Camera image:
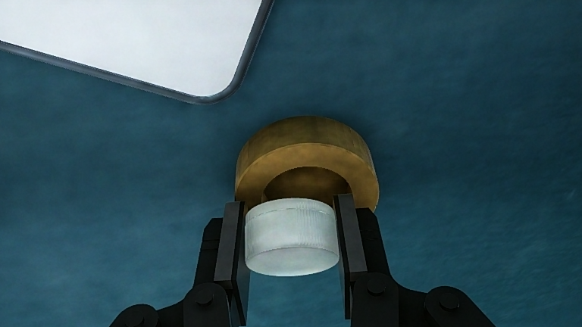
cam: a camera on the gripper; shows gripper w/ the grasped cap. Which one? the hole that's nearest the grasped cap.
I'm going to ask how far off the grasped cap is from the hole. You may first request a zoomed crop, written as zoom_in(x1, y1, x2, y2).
zoom_in(160, 90, 390, 320)
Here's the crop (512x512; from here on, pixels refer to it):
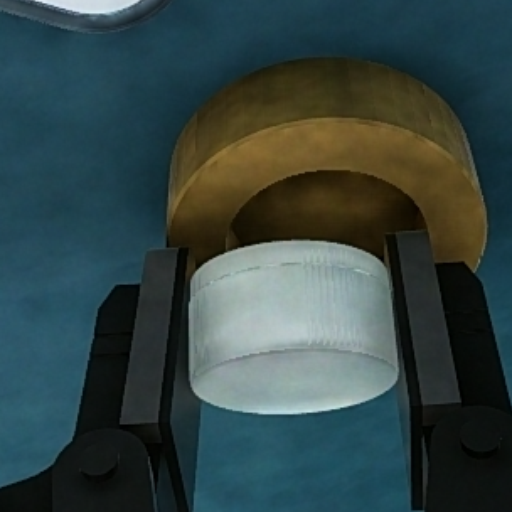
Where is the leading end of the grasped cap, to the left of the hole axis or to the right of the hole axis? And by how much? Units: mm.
left, 6 mm
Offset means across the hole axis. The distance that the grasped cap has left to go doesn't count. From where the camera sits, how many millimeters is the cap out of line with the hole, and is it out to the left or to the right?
6 mm, to the left
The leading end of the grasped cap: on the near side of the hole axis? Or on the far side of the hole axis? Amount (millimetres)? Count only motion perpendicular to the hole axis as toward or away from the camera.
near side, 1 mm
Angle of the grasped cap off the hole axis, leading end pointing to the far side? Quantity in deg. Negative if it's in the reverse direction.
-21.0
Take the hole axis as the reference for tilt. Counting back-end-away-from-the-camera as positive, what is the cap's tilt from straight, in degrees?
21.0 degrees
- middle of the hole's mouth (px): x=327, y=246
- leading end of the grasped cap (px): x=289, y=281
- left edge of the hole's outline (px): x=226, y=254
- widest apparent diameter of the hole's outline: 202 px
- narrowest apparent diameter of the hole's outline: 144 px
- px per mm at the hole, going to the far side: 4.5
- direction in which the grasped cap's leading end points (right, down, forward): [-0.05, -0.87, 0.48]
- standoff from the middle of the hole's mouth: 7 mm
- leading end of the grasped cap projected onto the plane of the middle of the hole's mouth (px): x=287, y=247
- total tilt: 21.0°
